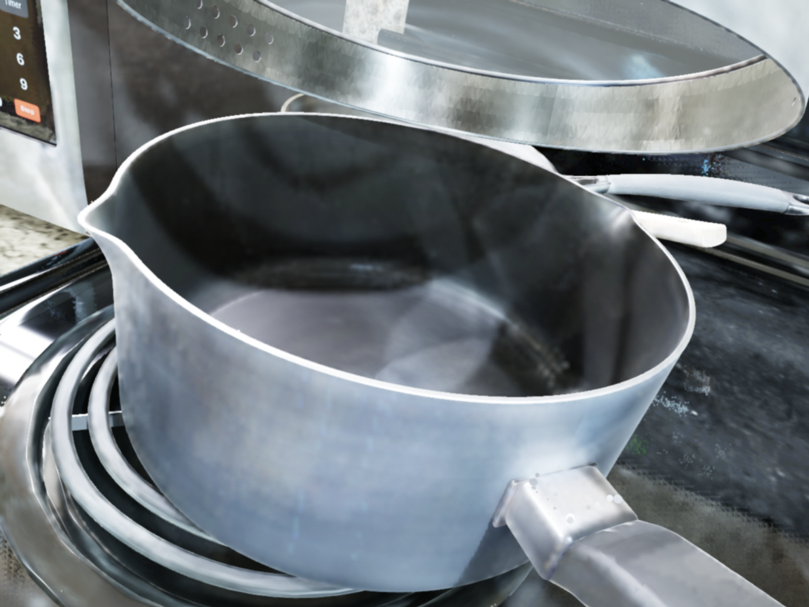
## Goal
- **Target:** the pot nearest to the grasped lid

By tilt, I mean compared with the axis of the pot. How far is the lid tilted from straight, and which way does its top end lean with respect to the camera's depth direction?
24.3 degrees, top end away from the camera
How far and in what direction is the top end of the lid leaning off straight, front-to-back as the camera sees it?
24.3° away from the camera
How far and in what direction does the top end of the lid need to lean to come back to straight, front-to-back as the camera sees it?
24.3° toward the camera
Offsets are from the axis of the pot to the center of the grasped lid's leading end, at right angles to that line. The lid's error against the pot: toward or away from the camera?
Toward
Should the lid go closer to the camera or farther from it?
Farther
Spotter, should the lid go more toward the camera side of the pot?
No
